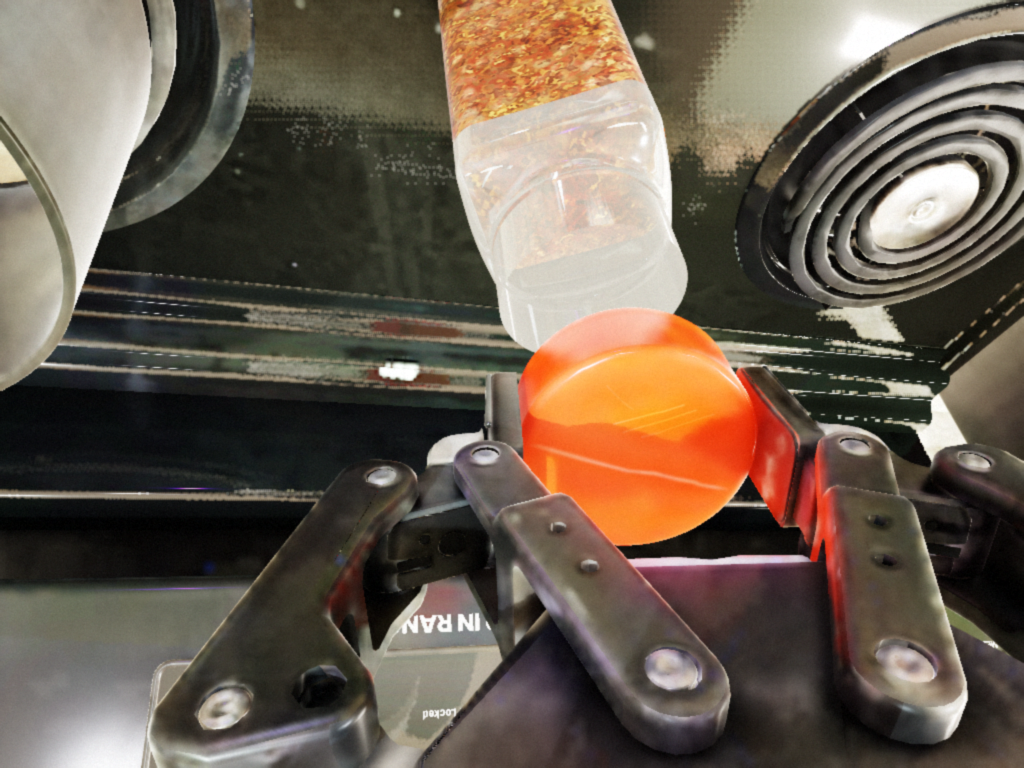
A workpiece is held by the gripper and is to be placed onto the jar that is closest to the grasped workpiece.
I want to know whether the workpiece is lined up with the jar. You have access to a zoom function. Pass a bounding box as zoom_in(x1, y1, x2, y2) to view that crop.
zoom_in(330, 120, 780, 570)
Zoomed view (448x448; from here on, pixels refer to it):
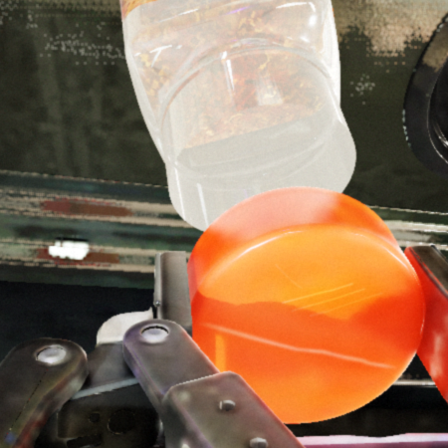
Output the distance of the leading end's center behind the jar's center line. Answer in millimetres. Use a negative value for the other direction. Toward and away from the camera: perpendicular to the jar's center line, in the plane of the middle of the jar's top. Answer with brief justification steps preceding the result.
Leading end at (290, 285), jar at (262, 178)
Gap along the axis ≈ 27.3 mm
Pushed straight on, it lands at (270, 206)
Its miss has a component of 28.7 px away from the viewer
Scale that way ≈ 2.39 px/mm
Offset = 28.7 / 2.39 = 12.0 mm
So: +12.0
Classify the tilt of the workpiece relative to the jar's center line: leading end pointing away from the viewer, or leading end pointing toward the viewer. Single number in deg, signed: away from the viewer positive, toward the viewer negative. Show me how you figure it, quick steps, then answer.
If it were straight, the workpiece would be seen about 57° from end-on
It's seen about 33° from end-on
Its rear end leans 57 - 33 = 24° toward the viewer, so its leading end points away from the viewer
So: +24
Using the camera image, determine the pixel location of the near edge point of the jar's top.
(244, 109)
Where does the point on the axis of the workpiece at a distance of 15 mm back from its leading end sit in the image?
(301, 318)
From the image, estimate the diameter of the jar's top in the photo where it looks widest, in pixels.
192 px
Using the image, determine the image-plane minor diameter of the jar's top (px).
128 px
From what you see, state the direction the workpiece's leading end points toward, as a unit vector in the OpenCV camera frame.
[-0.03, -0.49, 0.87]
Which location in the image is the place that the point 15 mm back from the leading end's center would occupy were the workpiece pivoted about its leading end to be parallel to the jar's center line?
(303, 336)
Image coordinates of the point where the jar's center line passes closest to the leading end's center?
(283, 260)
